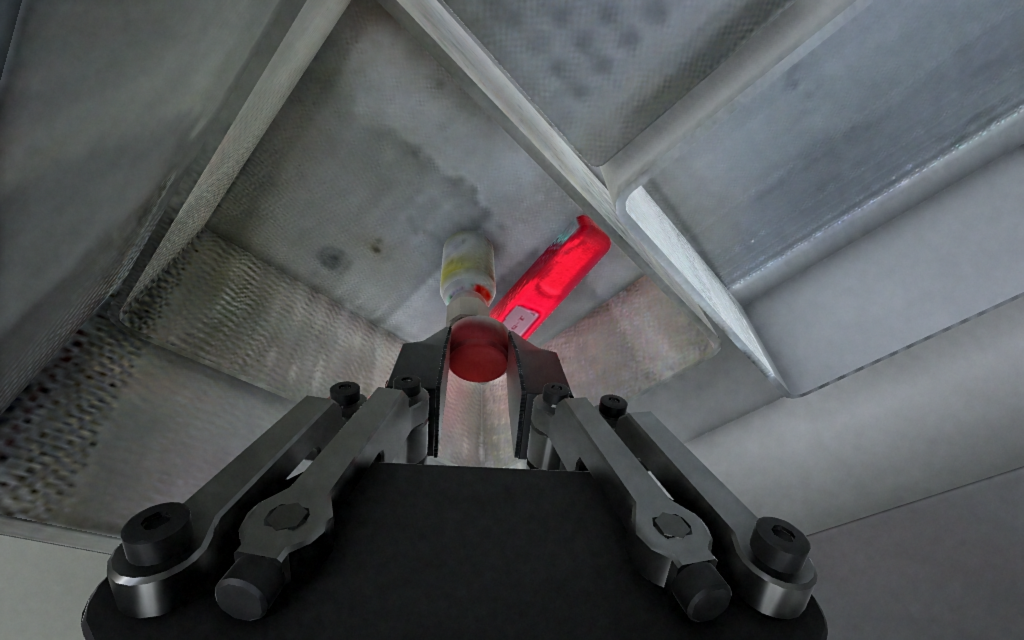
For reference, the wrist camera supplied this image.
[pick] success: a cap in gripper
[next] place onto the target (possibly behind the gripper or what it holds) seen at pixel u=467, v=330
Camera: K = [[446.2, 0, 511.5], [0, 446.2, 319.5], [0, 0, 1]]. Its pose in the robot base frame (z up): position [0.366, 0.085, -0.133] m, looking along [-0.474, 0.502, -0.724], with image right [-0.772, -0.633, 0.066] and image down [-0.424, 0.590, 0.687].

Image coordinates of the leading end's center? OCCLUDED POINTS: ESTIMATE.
(480, 337)

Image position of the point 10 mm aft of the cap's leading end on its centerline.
(478, 357)

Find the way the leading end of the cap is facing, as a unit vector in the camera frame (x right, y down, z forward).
[0.01, -0.69, 0.73]

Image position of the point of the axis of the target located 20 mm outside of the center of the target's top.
(467, 370)

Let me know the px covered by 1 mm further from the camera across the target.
1.8

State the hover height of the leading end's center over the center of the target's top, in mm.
7.2 mm

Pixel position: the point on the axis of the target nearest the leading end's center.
(467, 343)

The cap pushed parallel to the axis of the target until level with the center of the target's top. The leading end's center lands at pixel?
(479, 323)

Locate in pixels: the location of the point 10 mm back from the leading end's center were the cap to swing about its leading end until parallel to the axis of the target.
(480, 357)

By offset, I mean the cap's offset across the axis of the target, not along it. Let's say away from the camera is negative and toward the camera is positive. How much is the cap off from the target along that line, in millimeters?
+3.5 mm

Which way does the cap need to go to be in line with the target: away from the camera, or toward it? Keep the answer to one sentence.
It needs to go away from the camera.

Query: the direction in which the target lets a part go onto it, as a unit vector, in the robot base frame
[0.00, 0.00, -1.00]

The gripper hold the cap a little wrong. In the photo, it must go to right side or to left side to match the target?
Left side

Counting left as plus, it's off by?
-4.7 mm

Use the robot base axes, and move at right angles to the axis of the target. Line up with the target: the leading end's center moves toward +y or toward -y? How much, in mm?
+y, 5.6 mm

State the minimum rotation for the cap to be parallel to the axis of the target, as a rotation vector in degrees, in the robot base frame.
[3, -4, 0]

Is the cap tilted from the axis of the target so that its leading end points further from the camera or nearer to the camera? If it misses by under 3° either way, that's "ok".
ok

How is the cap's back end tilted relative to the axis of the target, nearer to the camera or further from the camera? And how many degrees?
0°

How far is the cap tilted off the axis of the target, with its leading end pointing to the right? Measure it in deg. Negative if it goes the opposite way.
4

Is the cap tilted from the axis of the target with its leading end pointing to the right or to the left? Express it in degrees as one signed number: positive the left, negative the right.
-4
